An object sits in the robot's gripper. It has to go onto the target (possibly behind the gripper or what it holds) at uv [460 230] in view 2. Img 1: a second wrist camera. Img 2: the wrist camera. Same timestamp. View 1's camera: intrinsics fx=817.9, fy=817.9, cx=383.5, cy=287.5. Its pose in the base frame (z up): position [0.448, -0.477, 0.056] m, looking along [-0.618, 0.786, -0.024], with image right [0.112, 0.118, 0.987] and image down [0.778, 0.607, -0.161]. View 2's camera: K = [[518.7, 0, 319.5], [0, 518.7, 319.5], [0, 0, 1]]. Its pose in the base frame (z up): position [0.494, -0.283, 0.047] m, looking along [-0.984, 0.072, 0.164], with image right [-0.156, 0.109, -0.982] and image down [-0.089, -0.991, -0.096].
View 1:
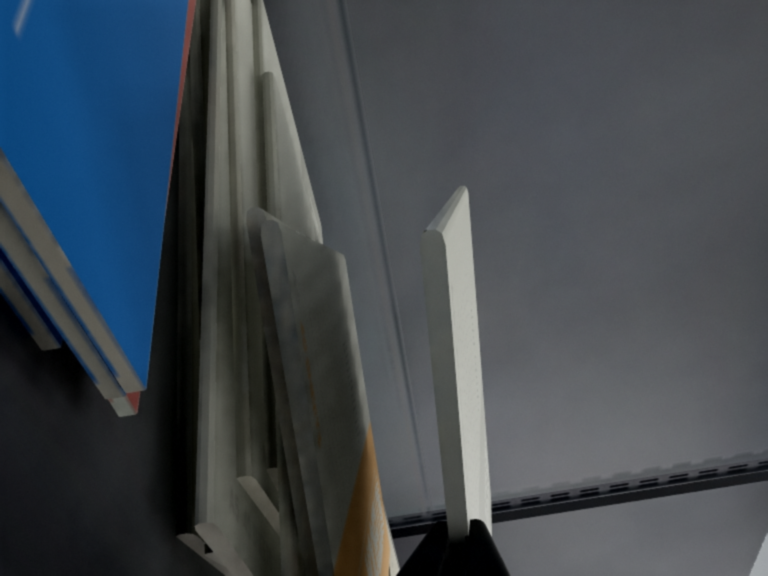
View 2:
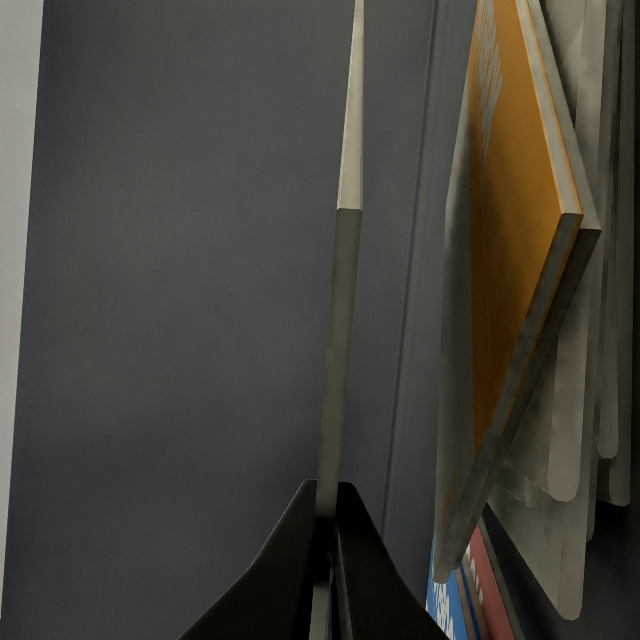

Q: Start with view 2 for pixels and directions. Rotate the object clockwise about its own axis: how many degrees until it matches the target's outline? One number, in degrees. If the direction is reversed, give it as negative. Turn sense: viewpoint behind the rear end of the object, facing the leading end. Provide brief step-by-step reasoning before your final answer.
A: Across its leading end, its midline runs from (336, 403) to (364, 21)
Matched to the target, that would run from (337, 384) to (363, 32)
So it's rolled about 8° anticlockwise
Final answer: +8
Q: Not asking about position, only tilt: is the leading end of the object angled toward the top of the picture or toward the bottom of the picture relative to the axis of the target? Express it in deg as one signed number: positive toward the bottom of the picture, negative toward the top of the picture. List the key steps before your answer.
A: Leading end at (346, 261)
10 mm back along its center line: (316, 259)
If it were straight, that would be at (316, 258)
The difference has a component of 0.4 px toward the bottom of the picture
At about 3.05 px/mm, that's 0.4 / 3.05 = 0.1 mm
Its rear end leans asin(0.1 / 10) = 1° that way, so its leading end points toward the top of the picture
Final answer: -1
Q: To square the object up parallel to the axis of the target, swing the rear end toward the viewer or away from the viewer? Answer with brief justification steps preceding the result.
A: If it were straight, the object would be seen about 97° from end-on
It's seen about 89° from end-on
Its rear end leans 97 - 89 = 8° toward the viewer, so its leading end points away from the viewer
Final answer: away
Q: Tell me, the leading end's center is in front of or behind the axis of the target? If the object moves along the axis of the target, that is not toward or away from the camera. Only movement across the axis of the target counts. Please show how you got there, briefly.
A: View 2: leading end at (346, 261), target at (460, 230)
View 1: leading end at (466, 423), target at (352, 418)
Let g be the gap along the axis, d the offset away from view 2's camera, and s the offset downward in view 2
s ≈ 13.0 mm
In view 2 it looks 34.8 mm out along the axis: 1.0 g + 0.08 d = 34.8
In view 1 it looks 7.1 mm across the axis (down is positive): -0.73 d - 0.68 s = 7.1
Solving: g = 36.5 mm, d = -21.8 mm
Final answer: in front
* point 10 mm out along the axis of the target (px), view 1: (381, 413)
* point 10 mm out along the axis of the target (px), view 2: (431, 228)
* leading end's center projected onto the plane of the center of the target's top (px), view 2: (461, 270)
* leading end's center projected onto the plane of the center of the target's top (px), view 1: (348, 442)
